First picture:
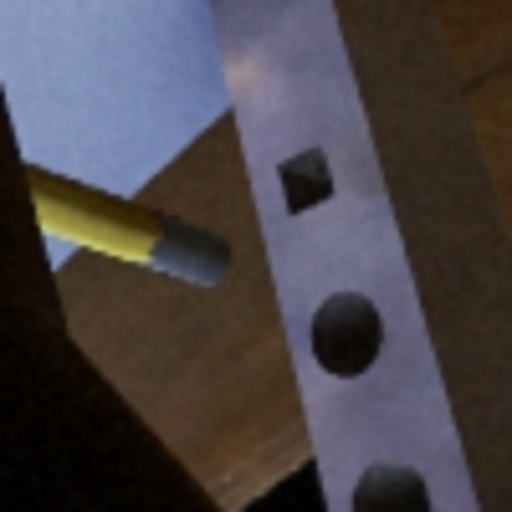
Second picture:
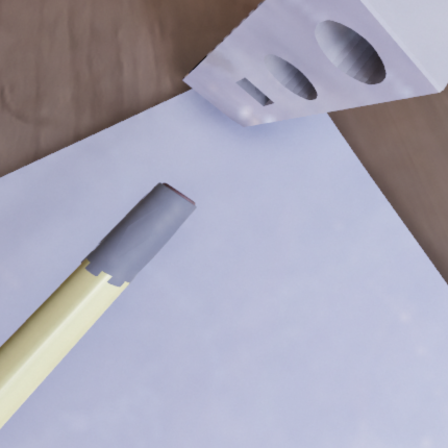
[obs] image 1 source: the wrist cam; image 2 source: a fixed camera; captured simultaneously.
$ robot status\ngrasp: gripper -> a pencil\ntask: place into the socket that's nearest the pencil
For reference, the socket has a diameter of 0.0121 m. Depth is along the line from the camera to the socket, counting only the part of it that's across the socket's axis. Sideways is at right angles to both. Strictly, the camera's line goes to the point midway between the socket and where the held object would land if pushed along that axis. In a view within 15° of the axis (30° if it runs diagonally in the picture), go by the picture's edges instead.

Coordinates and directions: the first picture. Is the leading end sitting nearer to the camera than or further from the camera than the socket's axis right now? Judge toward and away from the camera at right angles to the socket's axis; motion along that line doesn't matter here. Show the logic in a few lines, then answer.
The first picture: leading end at (213, 260), socket at (345, 333)
The second picture: leading end at (180, 192), socket at (290, 78)
Let g be the gap along the axis, d the offset away from the first picture's camera, and s the offset downward in the first picture
s ≈ -3.5 mm
In the first picture it looks 18.3 mm out along the axis: 0.62 g + 0.79 d + 0.01 s = 18.3
In the second picture it looks 26.6 mm out along the axis: 0.94 g + 0.24 d - 0.25 s = 26.6
Solving: g = 26.8 mm, d = 2.2 mm
Final answer: further
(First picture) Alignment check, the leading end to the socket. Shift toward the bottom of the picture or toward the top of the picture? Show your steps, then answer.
Leading end at (213, 260), socket at (345, 333)
Gap along the axis ≈ 26.8 mm
Pushed straight in, it lands at (339, 304)
Its miss has a component of 25.4 px toward the top of the picture
Scale that way ≈ 7.24 px/mm
Offset = 25.4 / 7.24 = 3.5 mm
Final answer: down
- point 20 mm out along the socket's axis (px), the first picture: (251, 301)
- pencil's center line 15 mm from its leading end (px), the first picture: (137, 233)
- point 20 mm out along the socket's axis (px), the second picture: (215, 161)
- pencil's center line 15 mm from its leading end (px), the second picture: (105, 273)
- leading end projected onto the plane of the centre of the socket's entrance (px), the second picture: (282, 80)
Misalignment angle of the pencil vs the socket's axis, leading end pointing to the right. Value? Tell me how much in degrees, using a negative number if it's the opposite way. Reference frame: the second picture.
1
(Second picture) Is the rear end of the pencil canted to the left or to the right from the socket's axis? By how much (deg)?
1° left
